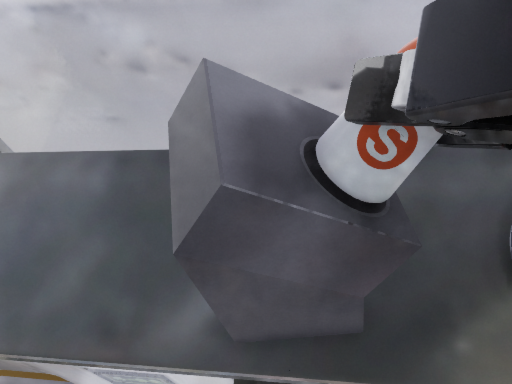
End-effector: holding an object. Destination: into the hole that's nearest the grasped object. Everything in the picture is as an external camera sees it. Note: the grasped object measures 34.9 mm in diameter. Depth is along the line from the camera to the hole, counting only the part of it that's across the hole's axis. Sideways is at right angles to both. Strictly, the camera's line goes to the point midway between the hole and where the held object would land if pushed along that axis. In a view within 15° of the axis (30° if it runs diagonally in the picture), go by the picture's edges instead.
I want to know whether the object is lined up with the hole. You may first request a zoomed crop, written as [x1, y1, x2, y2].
[260, 100, 430, 270]
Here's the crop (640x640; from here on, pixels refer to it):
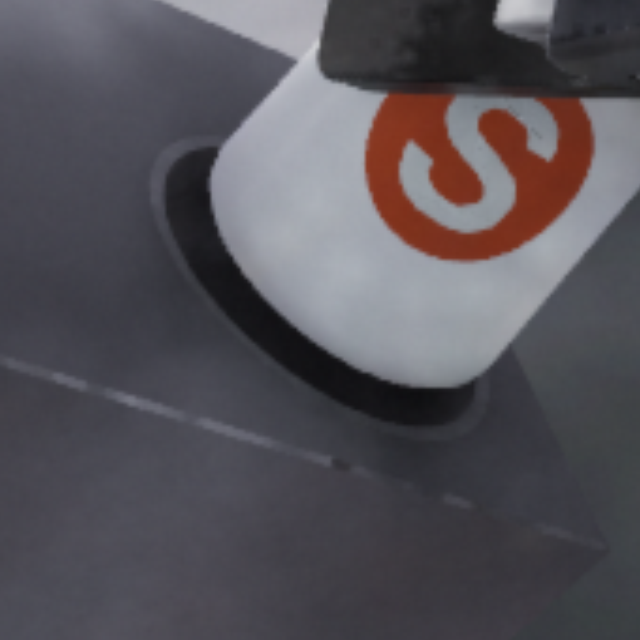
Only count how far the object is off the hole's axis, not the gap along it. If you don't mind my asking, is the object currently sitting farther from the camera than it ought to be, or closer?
farther
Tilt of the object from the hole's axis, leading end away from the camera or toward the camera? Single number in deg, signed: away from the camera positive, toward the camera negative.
0
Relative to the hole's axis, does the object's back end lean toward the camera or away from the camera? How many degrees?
0°
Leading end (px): [336, 276]
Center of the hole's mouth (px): [322, 280]
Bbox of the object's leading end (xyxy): [202, 164, 466, 397]
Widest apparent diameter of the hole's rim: 382 px
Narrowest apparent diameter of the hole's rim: 170 px
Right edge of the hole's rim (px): [469, 406]
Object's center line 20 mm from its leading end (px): [460, 134]
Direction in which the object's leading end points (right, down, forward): [-0.50, 0.67, 0.55]
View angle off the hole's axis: 64°
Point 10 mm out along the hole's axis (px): [383, 212]
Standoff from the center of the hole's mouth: 0.6 mm
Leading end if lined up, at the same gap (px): [326, 276]
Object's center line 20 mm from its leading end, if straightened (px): [461, 135]
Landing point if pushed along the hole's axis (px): [333, 279]
